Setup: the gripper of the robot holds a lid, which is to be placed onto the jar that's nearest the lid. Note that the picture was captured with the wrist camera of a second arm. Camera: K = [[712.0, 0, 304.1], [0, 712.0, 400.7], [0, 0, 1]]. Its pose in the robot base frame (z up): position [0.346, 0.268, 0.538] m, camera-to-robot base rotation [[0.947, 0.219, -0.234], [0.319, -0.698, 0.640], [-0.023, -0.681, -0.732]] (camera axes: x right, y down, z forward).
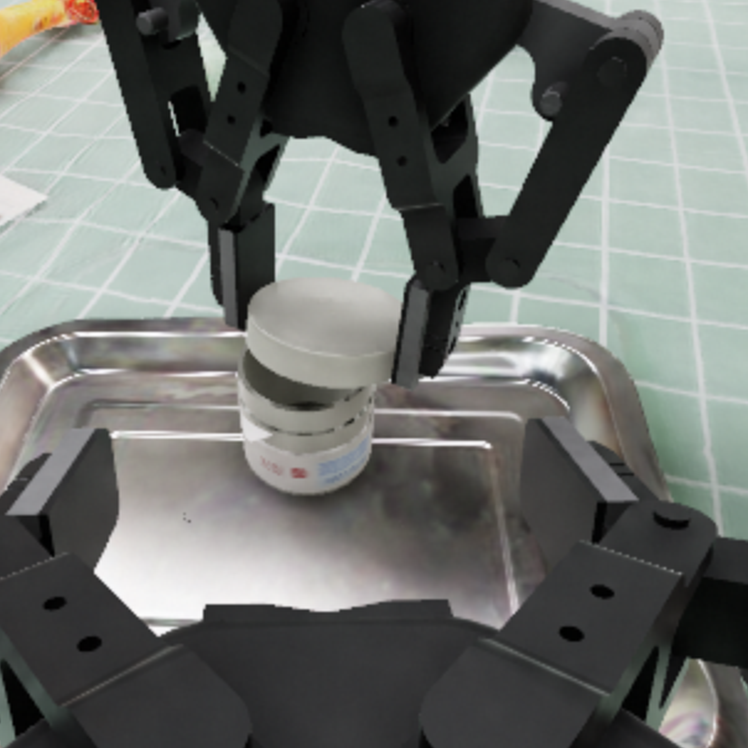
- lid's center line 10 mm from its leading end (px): [332, 315]
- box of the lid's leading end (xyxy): [246, 305, 409, 389]
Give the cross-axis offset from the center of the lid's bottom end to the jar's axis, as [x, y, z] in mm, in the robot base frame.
[-8.0, -0.2, 0.0]
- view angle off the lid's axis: 60.6°
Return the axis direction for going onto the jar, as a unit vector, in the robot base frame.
[0.00, 0.00, -1.00]
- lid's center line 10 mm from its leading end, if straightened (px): [328, 319]
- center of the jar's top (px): [305, 361]
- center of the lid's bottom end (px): [328, 343]
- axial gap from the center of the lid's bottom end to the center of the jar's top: 10.3 mm
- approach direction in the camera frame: [0.02, 0.68, 0.73]
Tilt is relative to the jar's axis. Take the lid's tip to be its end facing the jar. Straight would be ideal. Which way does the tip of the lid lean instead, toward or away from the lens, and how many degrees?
Toward the lens, 12.7°
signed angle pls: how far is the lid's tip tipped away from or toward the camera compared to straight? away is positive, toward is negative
-12.7°
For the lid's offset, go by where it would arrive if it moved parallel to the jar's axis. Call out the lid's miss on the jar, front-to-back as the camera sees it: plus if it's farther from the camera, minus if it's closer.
-2.4 mm
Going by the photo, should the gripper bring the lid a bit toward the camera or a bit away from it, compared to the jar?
A bit away from the camera, 2.4 mm.
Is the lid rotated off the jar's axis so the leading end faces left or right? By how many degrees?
left, 7.0°
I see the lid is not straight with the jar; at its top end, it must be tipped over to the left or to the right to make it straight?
It must be tipped to the left.
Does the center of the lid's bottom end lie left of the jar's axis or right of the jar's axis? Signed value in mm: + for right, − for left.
7.6
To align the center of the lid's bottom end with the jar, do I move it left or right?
left
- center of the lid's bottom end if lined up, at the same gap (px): [304, 338]
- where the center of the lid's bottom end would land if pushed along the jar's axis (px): [328, 366]
